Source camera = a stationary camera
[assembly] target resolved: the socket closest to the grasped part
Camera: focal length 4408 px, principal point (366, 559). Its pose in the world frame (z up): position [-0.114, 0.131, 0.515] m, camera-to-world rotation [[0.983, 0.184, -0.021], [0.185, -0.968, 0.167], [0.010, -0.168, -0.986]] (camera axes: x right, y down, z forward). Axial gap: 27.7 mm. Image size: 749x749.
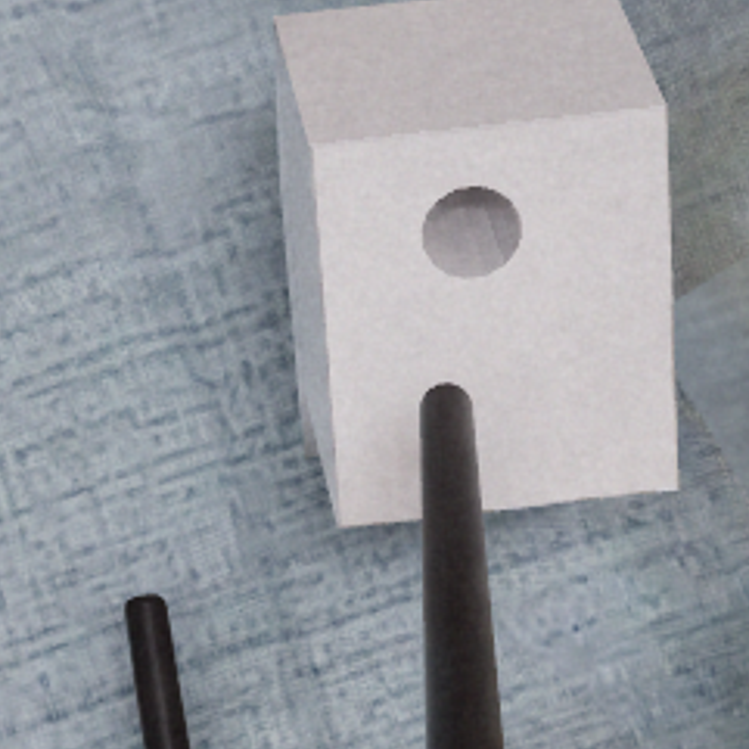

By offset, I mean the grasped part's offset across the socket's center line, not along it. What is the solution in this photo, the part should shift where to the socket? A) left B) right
B
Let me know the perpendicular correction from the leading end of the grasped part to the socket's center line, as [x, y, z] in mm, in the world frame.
[5.5, 3.6, 1.1]
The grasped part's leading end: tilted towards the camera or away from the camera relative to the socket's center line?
Away
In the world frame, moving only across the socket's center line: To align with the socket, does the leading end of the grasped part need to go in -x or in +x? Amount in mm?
5.5 mm +x
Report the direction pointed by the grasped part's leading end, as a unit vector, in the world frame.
[-0.10, 0.57, -0.82]
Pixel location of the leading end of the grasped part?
(446, 402)
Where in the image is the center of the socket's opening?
(471, 232)
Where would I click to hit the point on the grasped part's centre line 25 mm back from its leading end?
(452, 528)
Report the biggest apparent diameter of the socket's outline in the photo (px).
103
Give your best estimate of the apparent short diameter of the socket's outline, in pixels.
90
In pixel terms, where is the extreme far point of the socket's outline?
(485, 276)
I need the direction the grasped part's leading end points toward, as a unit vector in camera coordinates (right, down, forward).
[-0.01, -0.43, 0.90]
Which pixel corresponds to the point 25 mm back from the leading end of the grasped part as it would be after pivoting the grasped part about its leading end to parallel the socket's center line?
(489, 546)
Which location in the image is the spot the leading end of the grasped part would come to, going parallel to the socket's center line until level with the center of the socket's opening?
(403, 262)
